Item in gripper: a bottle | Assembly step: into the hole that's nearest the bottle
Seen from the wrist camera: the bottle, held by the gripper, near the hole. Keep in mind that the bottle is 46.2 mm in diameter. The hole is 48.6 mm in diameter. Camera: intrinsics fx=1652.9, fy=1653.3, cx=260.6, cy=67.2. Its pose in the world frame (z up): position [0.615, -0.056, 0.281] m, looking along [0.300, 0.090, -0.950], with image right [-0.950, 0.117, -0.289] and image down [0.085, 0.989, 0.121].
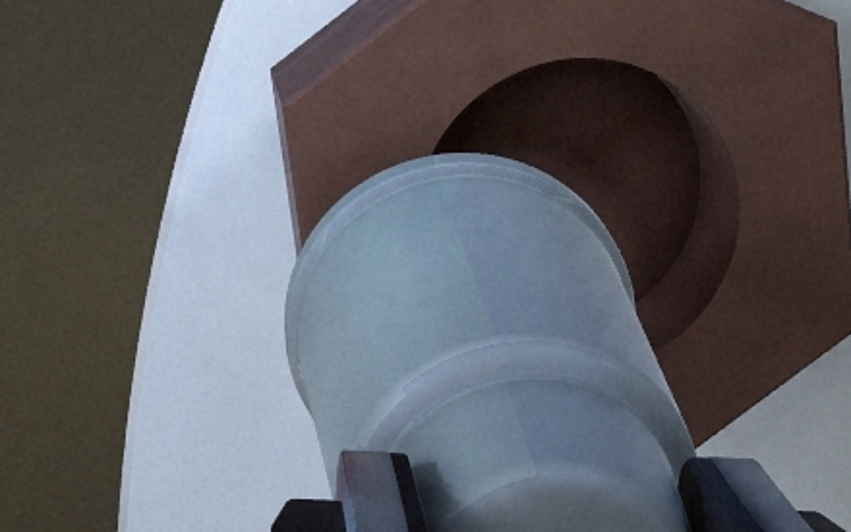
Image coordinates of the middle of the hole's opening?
(578, 219)
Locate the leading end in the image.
(455, 315)
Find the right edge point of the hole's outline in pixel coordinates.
(739, 217)
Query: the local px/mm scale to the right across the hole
6.7
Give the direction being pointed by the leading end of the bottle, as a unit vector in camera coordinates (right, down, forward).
[-0.02, -0.24, 0.97]
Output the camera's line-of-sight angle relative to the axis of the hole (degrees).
21 degrees
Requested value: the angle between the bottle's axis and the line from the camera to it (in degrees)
24 degrees
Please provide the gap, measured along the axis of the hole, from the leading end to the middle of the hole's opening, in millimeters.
22.7 mm
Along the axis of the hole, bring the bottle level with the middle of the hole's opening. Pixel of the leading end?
(429, 265)
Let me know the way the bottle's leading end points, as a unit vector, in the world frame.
[0.29, -0.15, -0.95]
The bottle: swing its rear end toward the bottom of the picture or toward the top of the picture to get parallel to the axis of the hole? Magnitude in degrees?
Up, 4 degrees
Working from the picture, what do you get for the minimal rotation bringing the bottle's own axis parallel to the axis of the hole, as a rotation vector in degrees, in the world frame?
[3, -2, 1]
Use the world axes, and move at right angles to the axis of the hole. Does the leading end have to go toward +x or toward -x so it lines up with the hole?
-x
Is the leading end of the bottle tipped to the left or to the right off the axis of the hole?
Right
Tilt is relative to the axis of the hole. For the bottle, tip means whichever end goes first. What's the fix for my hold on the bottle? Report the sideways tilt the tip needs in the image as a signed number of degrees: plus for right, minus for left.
-2°
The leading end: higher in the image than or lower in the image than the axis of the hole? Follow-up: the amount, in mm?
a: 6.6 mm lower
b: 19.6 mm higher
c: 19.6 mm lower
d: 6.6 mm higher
a
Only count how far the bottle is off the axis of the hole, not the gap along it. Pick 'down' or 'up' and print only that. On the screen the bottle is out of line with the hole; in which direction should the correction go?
up
